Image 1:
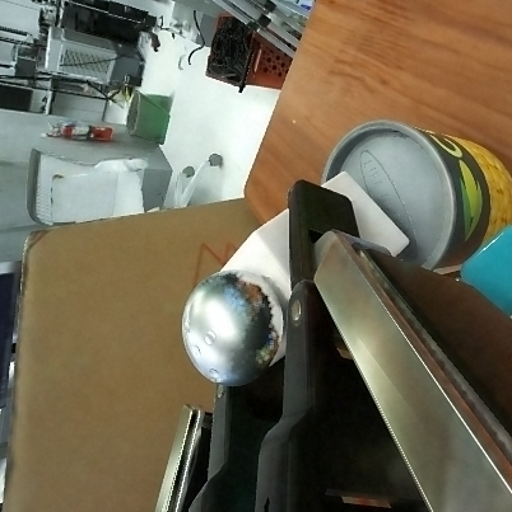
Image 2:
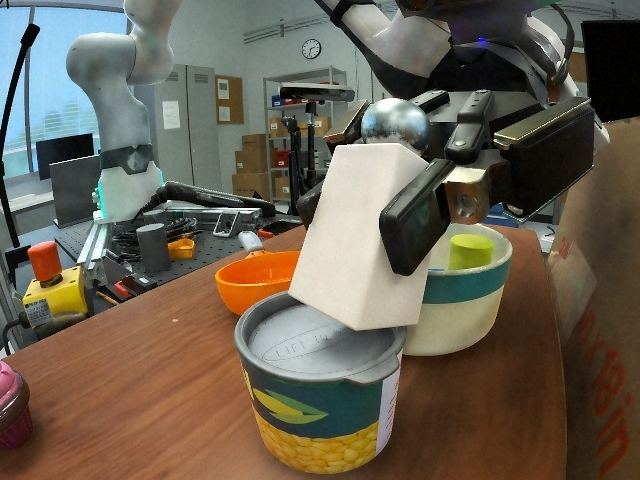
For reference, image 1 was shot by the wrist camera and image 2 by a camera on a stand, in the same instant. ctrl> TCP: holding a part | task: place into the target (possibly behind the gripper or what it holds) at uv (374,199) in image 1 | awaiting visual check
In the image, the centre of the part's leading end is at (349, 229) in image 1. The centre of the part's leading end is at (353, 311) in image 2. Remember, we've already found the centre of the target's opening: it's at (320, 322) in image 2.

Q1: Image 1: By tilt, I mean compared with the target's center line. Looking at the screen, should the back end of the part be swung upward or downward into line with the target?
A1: upward

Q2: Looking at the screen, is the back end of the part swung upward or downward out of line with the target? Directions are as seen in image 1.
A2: downward
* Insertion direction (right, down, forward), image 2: [0.04, 0.95, 0.31]

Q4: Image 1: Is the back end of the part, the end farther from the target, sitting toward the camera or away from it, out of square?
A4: Toward the camera
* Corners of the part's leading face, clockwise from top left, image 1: (345, 169), (411, 240), (353, 287), (298, 219)

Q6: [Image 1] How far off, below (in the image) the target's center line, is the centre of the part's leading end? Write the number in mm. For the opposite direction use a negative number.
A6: 11.3

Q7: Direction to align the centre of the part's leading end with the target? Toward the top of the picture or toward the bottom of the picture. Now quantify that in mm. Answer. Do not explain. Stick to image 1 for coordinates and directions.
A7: 11.3 mm up
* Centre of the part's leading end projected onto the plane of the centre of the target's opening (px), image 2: (352, 330)
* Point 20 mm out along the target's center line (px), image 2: (317, 275)
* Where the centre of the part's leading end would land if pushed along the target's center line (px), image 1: (362, 228)
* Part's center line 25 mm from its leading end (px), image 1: (317, 254)
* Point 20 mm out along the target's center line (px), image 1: (339, 199)

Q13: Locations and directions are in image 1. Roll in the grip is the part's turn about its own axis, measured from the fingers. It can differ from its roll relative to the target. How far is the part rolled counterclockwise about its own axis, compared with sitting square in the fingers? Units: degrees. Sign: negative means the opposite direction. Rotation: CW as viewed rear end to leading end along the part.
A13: -3
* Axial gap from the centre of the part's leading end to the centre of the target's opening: 8.0 mm

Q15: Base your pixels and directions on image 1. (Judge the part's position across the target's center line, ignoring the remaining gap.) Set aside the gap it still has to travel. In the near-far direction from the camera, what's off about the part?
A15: It's too far from the camera.
